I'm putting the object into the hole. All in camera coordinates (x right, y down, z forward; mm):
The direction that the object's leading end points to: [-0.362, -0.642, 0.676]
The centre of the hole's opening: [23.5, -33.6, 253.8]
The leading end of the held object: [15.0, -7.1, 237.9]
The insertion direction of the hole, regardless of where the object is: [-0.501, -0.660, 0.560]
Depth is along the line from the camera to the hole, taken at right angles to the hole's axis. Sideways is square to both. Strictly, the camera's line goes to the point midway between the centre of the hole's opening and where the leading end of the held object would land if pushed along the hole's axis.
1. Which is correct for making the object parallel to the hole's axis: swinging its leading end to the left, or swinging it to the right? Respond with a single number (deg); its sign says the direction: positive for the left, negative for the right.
5

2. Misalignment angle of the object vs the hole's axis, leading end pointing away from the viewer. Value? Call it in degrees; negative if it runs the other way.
9

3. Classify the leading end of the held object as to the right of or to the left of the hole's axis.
left
